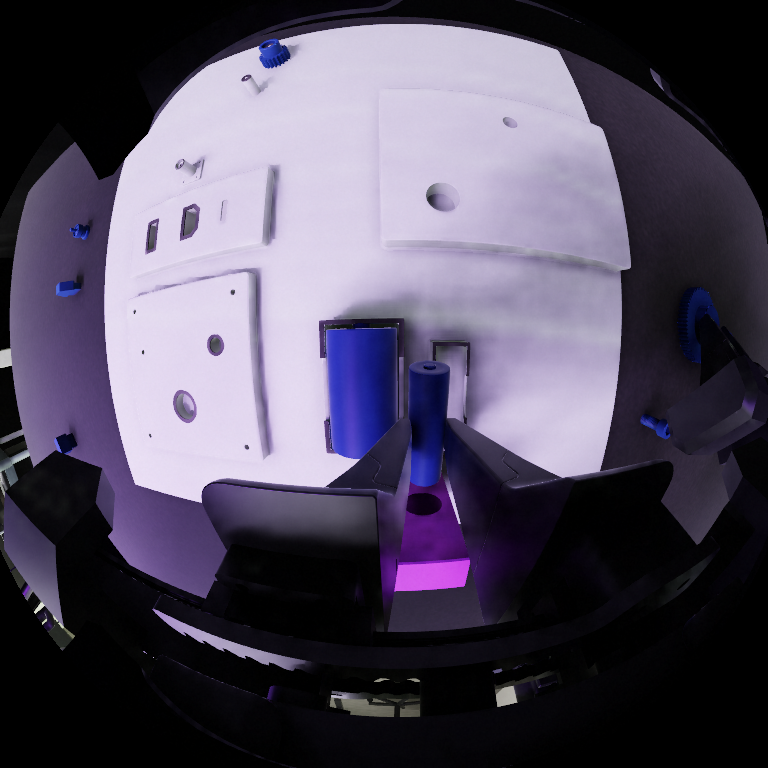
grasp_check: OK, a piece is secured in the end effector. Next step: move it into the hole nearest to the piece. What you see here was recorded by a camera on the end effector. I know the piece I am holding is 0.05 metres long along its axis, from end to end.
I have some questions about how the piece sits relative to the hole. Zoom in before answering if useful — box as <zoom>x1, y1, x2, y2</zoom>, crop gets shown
<zoom>300, 340, 550, 590</zoom>
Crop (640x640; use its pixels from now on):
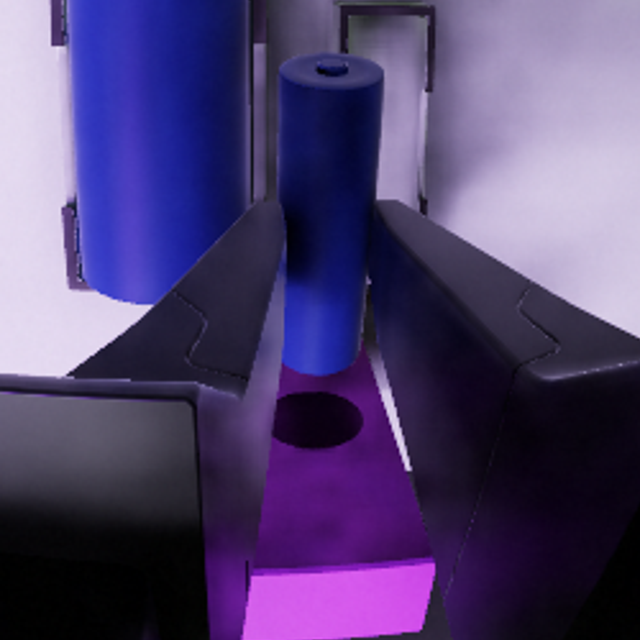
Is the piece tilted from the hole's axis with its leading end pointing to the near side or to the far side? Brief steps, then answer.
If it were straight, the piece would be seen about 60° from end-on
It's seen about 48° from end-on
Its rear end leans 60 - 48 = 12° to the near side, so its leading end points to the far side
Final answer: Far side
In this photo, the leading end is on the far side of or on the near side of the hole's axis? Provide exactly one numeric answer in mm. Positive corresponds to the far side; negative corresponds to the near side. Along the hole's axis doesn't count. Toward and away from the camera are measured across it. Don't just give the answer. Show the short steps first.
Leading end at (316, 347), hole at (313, 418)
Gap along the axis ≈ 20.1 mm
Pushed straight in, it lands at (312, 441)
Its miss has a component of 23.3 px to the near side
Scale that way ≈ 3.11 px/mm
Offset = 23.3 / 3.11 = 7.5 mm
Final answer: -7.5
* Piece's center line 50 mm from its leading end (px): (332, 66)
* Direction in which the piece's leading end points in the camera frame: [0.02, 0.91, 0.40]
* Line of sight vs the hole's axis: 55°
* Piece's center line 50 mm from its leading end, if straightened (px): (322, 48)
